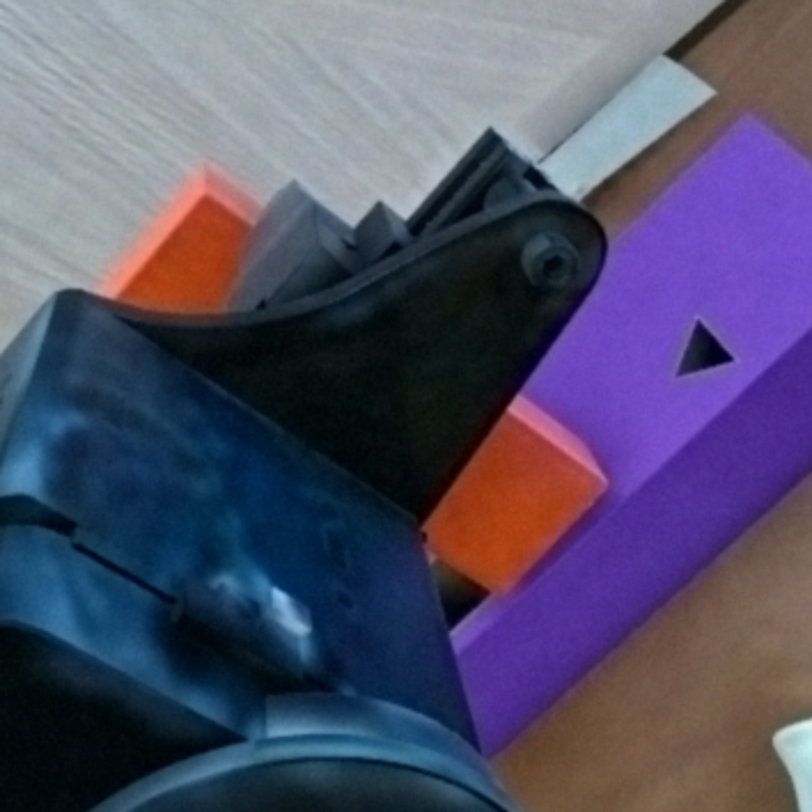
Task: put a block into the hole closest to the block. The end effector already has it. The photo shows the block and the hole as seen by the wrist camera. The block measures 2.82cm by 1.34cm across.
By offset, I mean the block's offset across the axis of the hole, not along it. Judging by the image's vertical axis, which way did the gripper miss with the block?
Up
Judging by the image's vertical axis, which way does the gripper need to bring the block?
Down
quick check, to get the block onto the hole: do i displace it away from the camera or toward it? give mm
away from the camera, 14.7 mm
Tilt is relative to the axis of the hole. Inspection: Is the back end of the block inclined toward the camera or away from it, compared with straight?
The back end is inclined 16.7° away from the camera.
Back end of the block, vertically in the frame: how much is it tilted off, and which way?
6.2°, up
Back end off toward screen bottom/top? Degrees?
Toward screen top, 6.2°
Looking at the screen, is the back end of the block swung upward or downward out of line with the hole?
upward
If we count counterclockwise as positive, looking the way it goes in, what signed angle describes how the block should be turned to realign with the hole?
-2.3°
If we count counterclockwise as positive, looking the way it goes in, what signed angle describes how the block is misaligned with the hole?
2.3°
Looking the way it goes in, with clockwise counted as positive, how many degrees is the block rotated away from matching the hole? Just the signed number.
-2.3
